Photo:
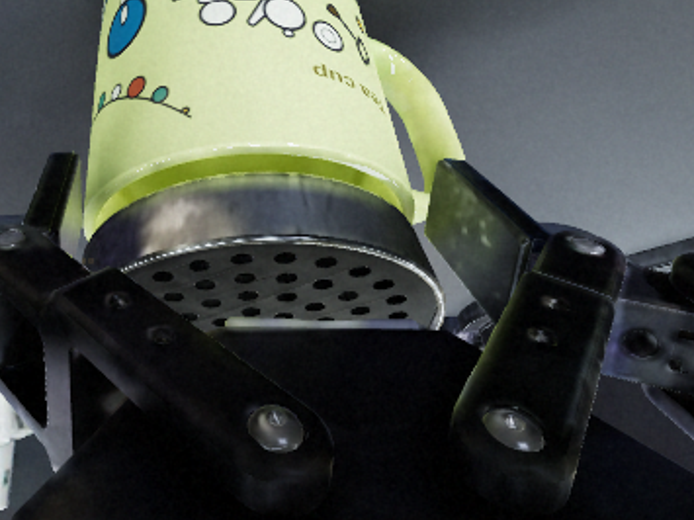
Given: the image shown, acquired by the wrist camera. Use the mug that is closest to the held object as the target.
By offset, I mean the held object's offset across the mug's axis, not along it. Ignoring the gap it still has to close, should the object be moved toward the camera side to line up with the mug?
Yes
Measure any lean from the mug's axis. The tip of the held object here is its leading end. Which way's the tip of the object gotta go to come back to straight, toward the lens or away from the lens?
Toward
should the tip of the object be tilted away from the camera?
no
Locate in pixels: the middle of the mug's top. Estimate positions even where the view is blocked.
(247, 235)
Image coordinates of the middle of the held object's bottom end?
(246, 264)
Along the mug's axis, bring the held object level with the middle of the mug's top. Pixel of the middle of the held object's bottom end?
(244, 241)
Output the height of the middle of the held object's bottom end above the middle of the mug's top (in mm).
6.3 mm
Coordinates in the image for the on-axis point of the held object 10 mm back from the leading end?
(250, 301)
